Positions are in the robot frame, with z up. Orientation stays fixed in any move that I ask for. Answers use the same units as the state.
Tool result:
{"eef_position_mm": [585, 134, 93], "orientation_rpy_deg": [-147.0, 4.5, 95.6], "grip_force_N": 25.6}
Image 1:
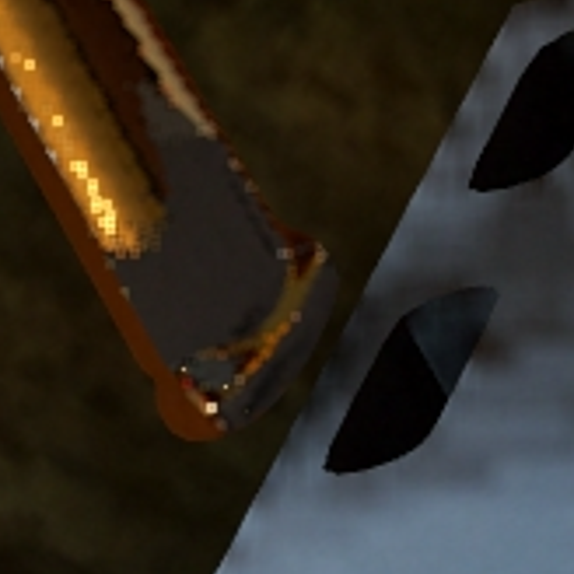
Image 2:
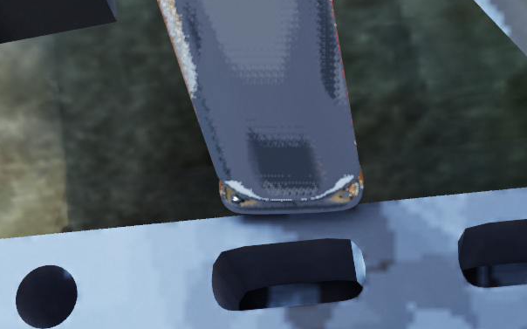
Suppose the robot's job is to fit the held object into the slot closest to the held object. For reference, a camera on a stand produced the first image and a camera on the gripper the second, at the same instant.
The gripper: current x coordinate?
585
